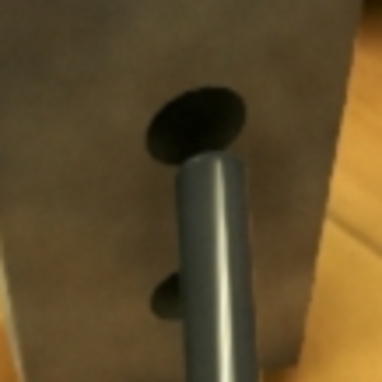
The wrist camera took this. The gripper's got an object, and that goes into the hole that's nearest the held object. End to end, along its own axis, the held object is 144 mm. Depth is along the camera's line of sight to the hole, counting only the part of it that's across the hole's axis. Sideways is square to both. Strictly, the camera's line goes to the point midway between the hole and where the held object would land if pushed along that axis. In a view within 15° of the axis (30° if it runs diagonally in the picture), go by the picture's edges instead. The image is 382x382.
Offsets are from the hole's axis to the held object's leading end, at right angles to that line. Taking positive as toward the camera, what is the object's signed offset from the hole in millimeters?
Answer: +3.6 mm

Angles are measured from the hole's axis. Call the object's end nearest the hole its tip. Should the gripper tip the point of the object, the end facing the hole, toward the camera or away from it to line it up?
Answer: Away from it

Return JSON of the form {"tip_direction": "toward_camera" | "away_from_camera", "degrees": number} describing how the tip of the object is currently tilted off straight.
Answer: {"tip_direction": "toward_camera", "degrees": 9}

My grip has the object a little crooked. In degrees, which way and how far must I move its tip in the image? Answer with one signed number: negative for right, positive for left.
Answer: 16°

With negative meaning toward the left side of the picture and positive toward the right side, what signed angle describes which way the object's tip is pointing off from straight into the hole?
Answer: +16°

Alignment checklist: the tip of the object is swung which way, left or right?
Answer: right
